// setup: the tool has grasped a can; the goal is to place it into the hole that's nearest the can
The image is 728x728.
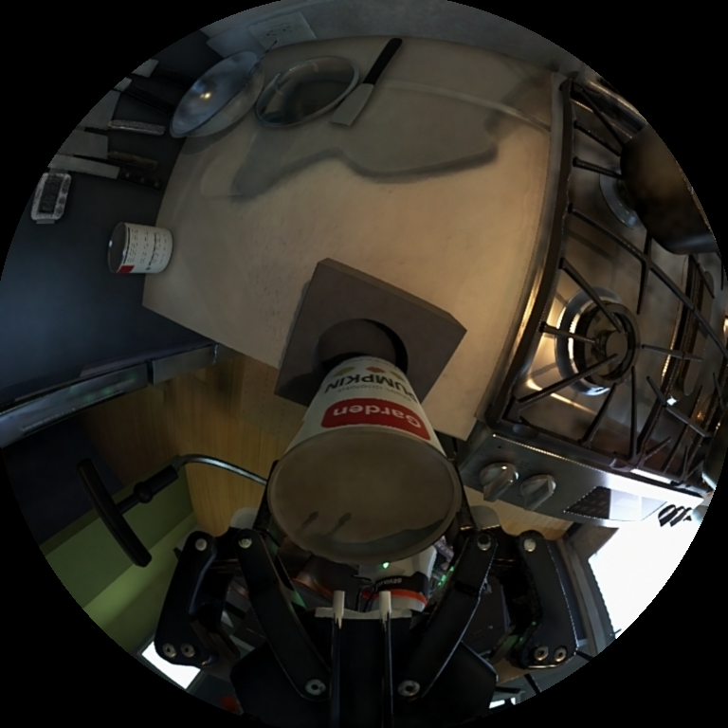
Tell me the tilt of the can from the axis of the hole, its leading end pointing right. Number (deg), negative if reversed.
0.5

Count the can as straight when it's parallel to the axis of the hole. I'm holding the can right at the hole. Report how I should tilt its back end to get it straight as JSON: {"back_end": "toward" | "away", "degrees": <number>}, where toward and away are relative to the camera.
{"back_end": "away", "degrees": 14.2}

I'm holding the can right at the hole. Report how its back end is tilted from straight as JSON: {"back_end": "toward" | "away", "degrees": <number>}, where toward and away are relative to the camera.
{"back_end": "toward", "degrees": 14.2}

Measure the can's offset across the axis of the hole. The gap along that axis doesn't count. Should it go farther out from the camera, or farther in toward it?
Farther in toward the camera, 24.2 mm.

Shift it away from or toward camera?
Toward

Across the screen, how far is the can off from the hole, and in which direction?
5.4 mm to the right

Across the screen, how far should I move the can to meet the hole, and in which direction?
5.4 mm to the left

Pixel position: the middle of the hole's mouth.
(359, 365)

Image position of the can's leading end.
(365, 403)

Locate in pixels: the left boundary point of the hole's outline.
(311, 364)

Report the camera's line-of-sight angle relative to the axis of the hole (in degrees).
27.7

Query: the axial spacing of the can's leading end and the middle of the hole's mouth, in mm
16.9

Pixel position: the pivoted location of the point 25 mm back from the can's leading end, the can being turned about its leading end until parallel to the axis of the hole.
(365, 425)

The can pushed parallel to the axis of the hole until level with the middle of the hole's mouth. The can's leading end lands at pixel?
(365, 391)
